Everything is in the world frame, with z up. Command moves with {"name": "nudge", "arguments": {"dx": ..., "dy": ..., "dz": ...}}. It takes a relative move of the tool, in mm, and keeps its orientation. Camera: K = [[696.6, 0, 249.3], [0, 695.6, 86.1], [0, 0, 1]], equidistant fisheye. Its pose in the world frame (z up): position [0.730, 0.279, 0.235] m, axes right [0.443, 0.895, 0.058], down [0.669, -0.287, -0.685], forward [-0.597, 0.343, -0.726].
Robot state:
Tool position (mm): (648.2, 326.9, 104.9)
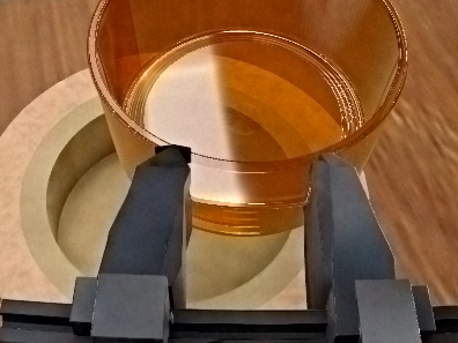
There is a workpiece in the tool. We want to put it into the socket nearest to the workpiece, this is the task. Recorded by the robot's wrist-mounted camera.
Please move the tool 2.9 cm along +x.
{"name": "nudge", "arguments": {"dx": 29.0, "dy": 0.0, "dz": 0.0}}
